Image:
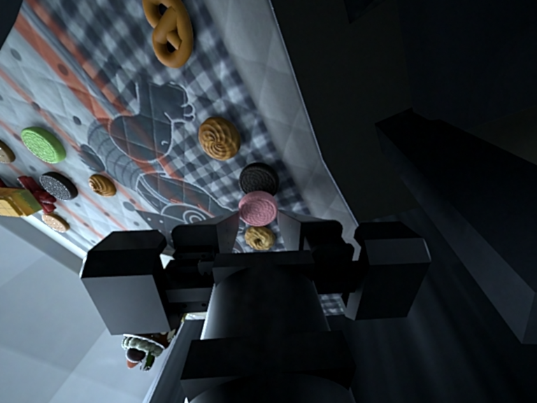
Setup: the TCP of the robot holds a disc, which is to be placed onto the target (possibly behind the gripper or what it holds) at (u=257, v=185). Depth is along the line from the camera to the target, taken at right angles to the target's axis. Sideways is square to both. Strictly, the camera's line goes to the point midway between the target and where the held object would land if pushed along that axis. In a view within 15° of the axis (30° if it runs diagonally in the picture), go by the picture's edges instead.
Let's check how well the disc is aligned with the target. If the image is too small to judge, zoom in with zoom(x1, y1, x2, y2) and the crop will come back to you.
zoom(200, 120, 330, 250)
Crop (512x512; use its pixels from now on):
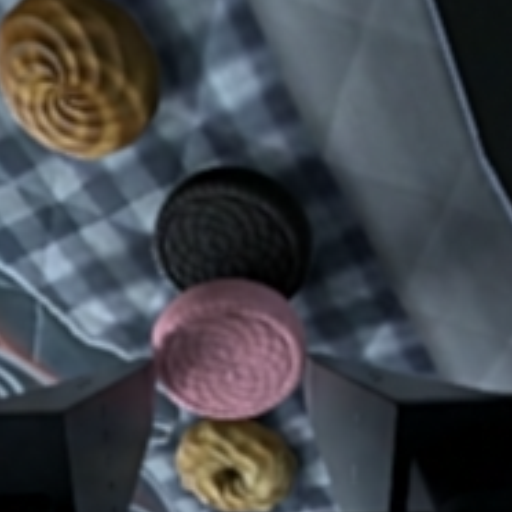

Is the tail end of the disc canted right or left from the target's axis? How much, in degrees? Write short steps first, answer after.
Leading end at (229, 339)
10 mm back along its center line: (230, 364)
If it were straight, that would be at (220, 363)
The difference has a component of 9.4 px right
At about 3.96 px/mm, that's 9.4 / 3.96 = 2.4 mm
Its tail end leans asin(2.4 / 10) = 14° that way, so its leading end points left
Answer: Right, 14°

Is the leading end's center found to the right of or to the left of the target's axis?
Right

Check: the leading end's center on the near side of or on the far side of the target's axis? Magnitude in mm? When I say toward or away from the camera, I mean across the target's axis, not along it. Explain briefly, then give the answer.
Leading end at (229, 339), target at (228, 256)
Gap along the axis ≈ 7.7 mm
Pushed straight on, it lands at (236, 322)
Its miss has a component of 58.3 px to the far side
Scale that way ≈ 3.06 px/mm
Offset = 58.3 / 3.06 = 19.1 mm
Answer: Far side, 19.1 mm
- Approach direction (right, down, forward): [0.19, -0.58, 0.79]
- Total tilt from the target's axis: 14°
